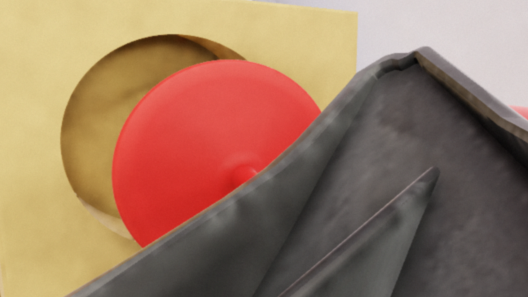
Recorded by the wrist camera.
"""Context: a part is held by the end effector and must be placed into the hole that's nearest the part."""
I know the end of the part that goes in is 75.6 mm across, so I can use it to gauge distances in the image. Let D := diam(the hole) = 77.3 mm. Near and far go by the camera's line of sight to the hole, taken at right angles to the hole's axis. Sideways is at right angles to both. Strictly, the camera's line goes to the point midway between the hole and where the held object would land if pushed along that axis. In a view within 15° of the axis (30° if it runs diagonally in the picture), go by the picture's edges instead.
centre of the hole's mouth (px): (185, 145)
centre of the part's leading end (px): (233, 172)
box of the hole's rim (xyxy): [61, 34, 286, 247]
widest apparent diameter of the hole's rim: 226 px
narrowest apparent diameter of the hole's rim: 212 px
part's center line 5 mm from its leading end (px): (238, 175)
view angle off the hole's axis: 19°
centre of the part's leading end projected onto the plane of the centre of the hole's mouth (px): (209, 159)
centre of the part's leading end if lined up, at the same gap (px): (208, 157)
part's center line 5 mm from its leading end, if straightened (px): (238, 175)
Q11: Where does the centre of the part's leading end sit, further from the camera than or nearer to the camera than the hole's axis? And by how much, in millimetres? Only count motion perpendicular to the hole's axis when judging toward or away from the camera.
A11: 9.8 mm further
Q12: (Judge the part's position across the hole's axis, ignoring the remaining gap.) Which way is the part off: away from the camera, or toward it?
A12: away
